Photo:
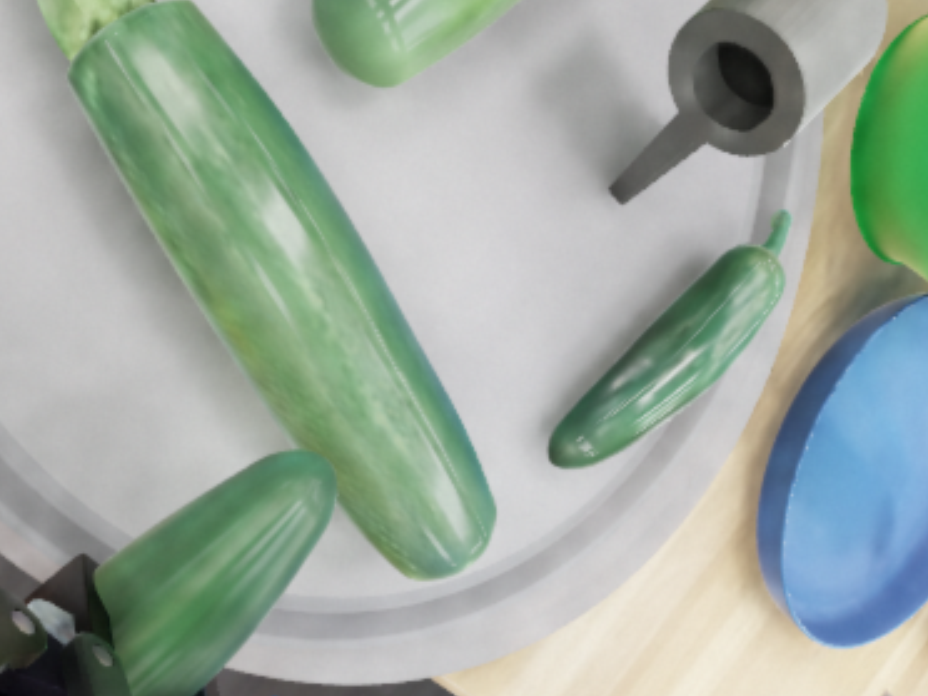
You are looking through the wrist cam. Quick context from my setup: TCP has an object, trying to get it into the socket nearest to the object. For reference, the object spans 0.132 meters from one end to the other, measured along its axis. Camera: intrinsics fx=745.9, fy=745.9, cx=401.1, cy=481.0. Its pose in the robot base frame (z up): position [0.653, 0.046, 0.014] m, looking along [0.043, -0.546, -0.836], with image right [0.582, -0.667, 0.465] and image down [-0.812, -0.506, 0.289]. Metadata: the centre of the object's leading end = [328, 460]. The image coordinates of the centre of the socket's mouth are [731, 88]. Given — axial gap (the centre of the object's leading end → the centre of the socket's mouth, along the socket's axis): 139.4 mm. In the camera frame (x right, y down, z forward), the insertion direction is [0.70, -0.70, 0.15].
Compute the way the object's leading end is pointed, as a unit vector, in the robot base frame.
[0.98, -0.16, 0.08]
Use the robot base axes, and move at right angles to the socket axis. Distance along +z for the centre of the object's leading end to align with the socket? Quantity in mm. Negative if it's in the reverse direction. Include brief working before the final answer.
Move down in the image ≈ 3.3 mm, along [-0.18, -0.87, 0.46]
Move farther from the camera ≈ -9.9 mm, along [-0.09, -0.45, -0.89]
z: 3.3 × 0.46 + -9.9 × -0.89 = 10.3 mm
Answer: +10.3
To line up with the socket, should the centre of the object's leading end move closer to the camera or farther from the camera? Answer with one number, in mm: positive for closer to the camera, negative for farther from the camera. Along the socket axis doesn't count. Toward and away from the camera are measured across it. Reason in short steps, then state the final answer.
Leading end at [328, 460], socket at [731, 88]
Gap along the axis ≈ 139.4 mm
Pushed straight in, it lands at [701, 100]
Its miss has a component of 30.5 px farther from the camera
Scale that way ≈ 3.08 px/mm
Offset = 30.5 / 3.08 = 9.9 mm
Answer: +9.9
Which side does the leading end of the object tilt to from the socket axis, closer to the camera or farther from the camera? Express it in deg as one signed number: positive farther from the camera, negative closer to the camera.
-5
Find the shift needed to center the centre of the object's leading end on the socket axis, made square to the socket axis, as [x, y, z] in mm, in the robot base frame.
[0.3, 1.7, 10.3]
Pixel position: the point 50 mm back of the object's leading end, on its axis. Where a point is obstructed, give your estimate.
[175, 606]
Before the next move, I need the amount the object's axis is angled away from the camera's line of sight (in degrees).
89°
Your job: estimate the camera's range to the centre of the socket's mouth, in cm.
23.1 cm
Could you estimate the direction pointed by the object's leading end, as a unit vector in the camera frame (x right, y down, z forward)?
[0.72, -0.69, 0.06]
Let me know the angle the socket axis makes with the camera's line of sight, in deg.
47°
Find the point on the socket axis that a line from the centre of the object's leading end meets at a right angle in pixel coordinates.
[341, 467]
